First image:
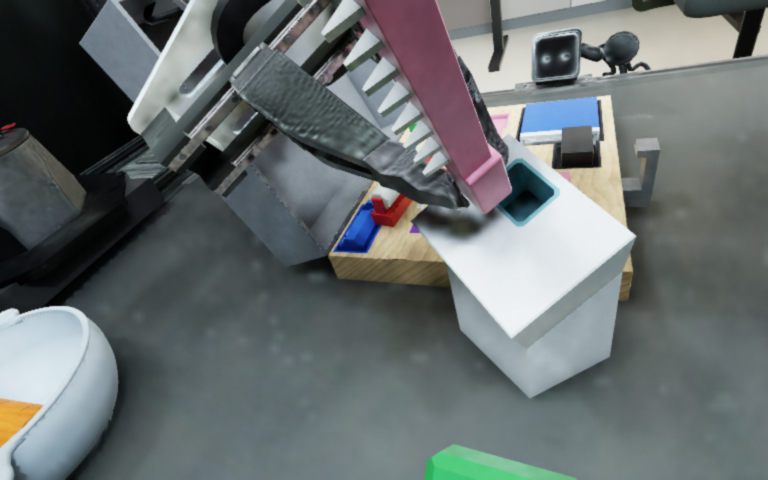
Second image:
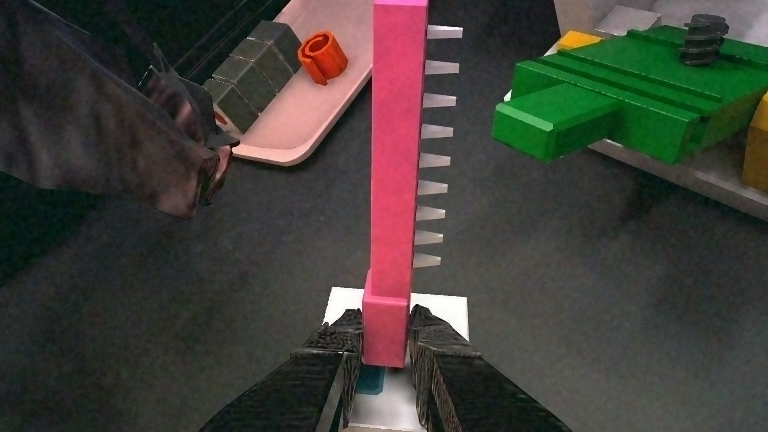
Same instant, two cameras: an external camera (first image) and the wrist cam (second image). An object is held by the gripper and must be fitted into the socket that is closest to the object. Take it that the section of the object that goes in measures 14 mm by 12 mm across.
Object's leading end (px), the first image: [485, 190]
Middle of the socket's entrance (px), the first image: [519, 191]
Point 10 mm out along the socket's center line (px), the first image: [515, 179]
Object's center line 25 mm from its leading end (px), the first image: [468, 153]
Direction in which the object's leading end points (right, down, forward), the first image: [0.40, 0.29, 0.87]
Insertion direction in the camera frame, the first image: [0.41, 0.30, 0.86]
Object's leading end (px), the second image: [386, 349]
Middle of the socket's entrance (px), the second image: [355, 365]
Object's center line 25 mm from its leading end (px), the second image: [388, 281]
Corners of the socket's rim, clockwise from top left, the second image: [334, 341], [383, 345], [378, 391], [324, 386]
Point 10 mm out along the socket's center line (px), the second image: [354, 341]
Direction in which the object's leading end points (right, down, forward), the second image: [-0.02, 0.84, 0.54]
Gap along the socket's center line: 11.6 mm
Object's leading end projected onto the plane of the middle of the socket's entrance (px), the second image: [385, 376]
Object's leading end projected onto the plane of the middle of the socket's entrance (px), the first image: [491, 203]
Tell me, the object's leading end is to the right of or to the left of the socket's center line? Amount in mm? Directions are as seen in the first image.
Left, 10.0 mm
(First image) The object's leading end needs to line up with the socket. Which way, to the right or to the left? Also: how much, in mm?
Right, 10.0 mm
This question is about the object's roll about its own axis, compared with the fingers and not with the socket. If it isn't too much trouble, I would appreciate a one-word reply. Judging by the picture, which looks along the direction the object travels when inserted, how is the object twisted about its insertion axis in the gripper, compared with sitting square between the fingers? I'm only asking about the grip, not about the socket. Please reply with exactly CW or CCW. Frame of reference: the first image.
CW
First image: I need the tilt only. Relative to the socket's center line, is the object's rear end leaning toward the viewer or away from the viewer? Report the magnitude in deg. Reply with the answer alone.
Toward, 0.9 degrees
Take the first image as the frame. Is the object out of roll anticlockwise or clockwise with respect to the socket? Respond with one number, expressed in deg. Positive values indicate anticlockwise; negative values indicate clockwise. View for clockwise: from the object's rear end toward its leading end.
-0.8
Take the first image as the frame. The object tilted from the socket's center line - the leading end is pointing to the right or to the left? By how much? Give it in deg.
Left, 0.6 degrees
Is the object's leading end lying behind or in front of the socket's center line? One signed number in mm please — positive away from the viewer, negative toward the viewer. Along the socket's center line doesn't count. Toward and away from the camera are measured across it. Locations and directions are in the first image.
-0.4
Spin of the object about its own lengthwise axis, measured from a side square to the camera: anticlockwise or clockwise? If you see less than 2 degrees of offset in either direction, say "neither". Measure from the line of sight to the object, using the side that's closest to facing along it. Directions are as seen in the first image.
Anticlockwise
